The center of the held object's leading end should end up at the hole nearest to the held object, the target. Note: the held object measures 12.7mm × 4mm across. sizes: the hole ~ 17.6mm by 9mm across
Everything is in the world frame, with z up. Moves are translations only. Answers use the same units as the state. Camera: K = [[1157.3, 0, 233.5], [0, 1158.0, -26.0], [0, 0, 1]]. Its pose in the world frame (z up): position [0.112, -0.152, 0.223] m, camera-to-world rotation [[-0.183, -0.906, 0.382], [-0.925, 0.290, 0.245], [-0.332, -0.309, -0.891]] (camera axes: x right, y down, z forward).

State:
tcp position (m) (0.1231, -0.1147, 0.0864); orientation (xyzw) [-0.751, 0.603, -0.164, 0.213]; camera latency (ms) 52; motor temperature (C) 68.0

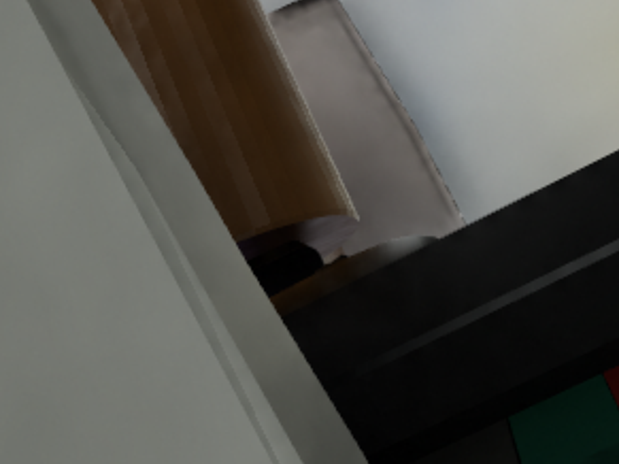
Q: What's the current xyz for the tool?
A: (0.1231, -0.1147, 0.0864)
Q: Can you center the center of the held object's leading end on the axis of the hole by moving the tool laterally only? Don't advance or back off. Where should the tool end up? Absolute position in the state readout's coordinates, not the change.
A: (0.1223, -0.1109, 0.0855)
